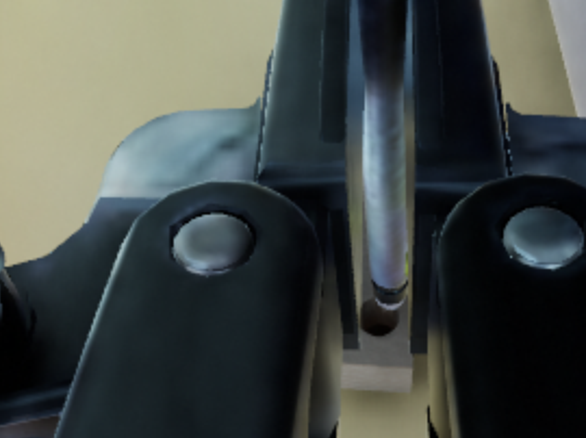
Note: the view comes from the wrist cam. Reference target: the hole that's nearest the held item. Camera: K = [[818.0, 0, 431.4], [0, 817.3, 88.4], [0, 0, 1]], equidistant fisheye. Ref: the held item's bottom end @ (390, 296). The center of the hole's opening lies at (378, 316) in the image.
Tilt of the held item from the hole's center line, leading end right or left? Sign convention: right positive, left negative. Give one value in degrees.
0

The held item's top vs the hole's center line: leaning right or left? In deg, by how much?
0°

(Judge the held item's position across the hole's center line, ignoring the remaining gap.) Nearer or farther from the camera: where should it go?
nearer

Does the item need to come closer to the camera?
Yes.
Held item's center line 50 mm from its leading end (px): (388, 199)
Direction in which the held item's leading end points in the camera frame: [-0.04, 0.54, 0.84]
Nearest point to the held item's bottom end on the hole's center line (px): (377, 312)
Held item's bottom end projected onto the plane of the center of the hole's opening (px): (390, 300)
